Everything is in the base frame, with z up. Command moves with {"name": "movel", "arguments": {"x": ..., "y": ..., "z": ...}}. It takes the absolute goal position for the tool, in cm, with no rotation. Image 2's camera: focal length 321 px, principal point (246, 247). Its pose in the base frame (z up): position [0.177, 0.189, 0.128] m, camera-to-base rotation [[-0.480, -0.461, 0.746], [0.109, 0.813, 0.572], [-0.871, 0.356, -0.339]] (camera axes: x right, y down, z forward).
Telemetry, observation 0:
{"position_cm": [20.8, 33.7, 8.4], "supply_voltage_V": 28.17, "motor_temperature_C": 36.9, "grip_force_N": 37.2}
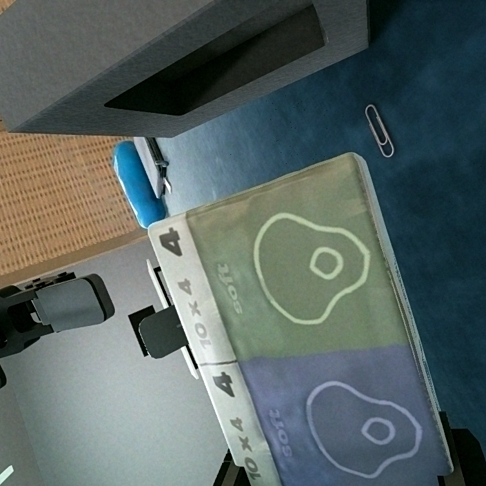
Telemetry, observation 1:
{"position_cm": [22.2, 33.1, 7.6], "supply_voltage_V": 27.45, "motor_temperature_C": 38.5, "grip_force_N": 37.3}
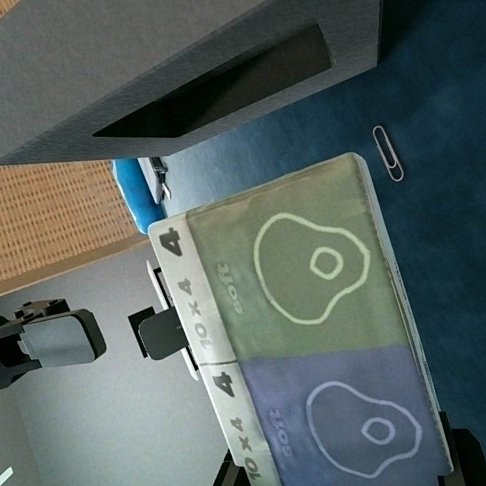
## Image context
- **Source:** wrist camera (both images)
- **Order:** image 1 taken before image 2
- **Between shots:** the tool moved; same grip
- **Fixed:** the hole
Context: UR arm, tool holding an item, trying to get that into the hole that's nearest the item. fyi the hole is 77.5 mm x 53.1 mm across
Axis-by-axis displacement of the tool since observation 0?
[1.4, -0.6, -0.8]
